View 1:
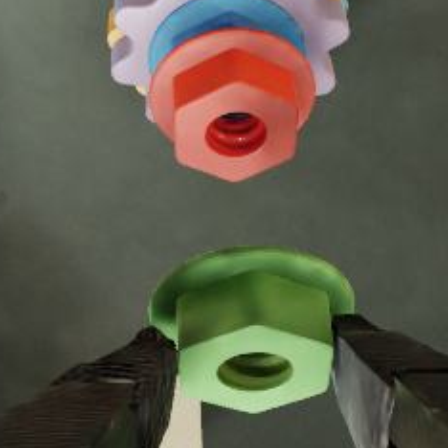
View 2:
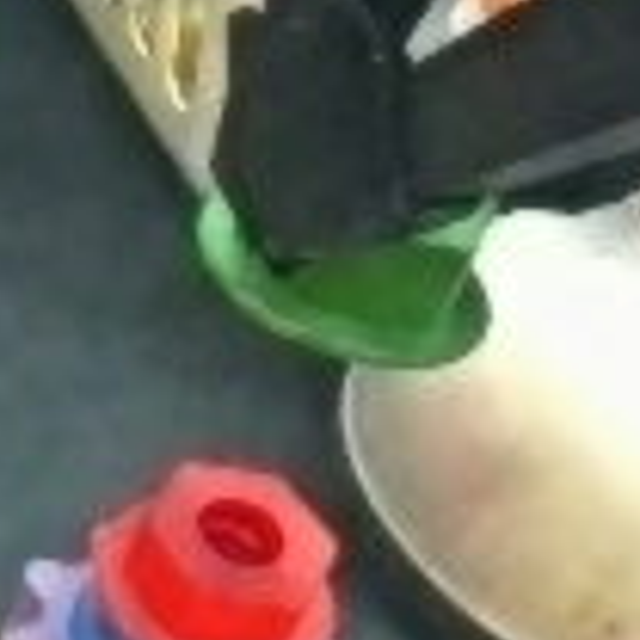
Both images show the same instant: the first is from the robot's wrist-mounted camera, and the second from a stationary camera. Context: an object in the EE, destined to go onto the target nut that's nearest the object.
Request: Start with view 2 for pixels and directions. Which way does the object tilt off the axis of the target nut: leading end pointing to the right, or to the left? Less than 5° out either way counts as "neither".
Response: neither

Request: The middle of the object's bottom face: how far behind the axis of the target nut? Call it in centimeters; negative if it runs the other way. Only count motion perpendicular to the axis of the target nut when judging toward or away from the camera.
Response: 0.1

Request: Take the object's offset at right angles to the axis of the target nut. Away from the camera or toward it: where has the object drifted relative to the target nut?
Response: Away from it

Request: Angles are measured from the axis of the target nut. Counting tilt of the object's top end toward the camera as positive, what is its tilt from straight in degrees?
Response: -2°

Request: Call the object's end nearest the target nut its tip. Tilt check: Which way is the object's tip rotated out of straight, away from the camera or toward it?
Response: The tip is rotated 2° toward the camera.
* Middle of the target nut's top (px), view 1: [236, 136]
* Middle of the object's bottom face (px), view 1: [251, 304]
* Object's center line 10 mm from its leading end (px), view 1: [254, 356]
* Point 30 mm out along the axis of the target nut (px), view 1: [247, 256]
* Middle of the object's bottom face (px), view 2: [340, 278]
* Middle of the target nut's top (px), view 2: [242, 529]
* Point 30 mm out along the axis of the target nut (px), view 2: [322, 350]
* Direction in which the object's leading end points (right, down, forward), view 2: [-0.26, 0.70, 0.66]
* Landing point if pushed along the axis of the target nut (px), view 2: [235, 520]
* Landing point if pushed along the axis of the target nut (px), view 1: [236, 142]
